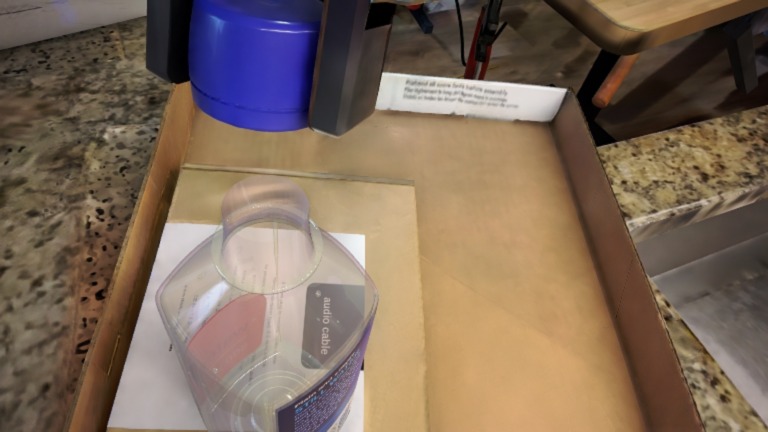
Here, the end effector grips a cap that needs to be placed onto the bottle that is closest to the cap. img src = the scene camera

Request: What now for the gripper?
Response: Swing the cap's top 6 deg left and 17 deg towards the camera, pivoting on its lower end. Shift the cap 3.4 mm towards the camera. Then push it straight on.
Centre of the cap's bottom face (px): (262, 102)
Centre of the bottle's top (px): (265, 206)
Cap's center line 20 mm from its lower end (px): (269, 10)
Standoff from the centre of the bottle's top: 32.8 mm
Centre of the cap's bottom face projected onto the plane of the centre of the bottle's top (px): (267, 196)
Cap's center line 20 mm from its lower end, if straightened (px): (258, 23)
